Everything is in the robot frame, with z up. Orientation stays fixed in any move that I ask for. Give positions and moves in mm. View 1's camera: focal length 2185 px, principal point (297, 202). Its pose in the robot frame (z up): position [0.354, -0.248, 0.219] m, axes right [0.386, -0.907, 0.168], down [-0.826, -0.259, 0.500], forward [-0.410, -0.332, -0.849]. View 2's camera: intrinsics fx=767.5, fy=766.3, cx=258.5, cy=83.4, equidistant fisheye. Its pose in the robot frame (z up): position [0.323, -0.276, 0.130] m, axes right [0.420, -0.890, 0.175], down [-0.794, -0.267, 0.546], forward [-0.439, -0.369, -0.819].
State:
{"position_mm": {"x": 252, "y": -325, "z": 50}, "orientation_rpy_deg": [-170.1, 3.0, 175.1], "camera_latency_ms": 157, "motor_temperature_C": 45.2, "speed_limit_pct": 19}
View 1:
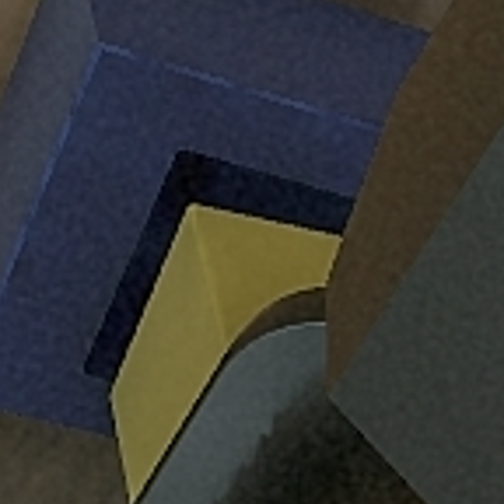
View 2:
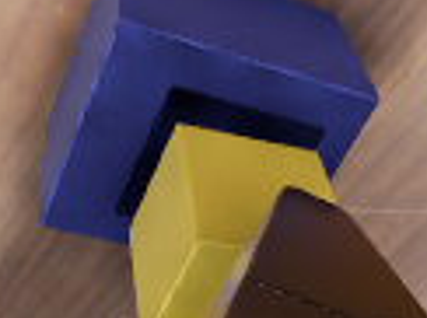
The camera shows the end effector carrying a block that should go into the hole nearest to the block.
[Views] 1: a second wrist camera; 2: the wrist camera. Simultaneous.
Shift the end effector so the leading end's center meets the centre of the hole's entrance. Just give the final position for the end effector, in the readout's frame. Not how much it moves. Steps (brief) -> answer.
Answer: Now at {"x": 252, "y": -325, "z": 50}
Move by {"x": 0, "y": 0, "z": -5}
x: 252 + 0 = 252
y: -325 + 0 = -325
z: 50 - 5 = 45
Final answer: {"x": 252, "y": -325, "z": 45}
